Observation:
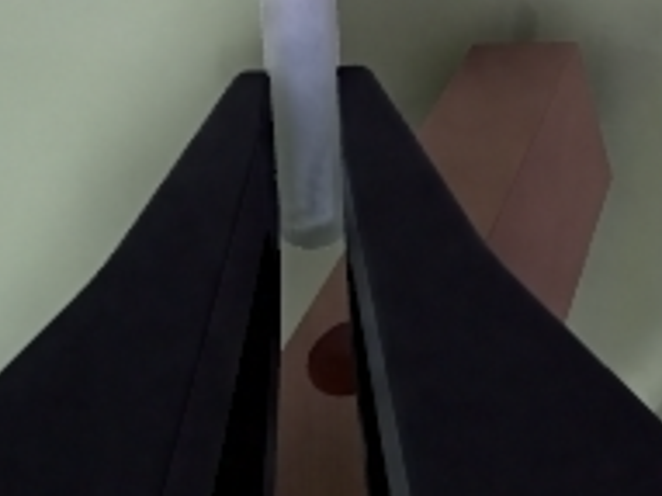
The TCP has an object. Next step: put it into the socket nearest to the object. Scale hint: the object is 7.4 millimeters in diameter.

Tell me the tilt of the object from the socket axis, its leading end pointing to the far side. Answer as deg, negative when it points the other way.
-1.0
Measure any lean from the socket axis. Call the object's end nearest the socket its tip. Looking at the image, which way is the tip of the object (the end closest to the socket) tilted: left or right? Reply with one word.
left
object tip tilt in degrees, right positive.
-15.8
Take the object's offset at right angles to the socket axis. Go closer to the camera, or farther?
Farther.
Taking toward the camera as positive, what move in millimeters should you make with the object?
-4 mm
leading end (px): [313, 236]
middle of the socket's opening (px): [351, 355]
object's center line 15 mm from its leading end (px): [305, 105]
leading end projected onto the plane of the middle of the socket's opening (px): [370, 376]
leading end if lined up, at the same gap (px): [295, 219]
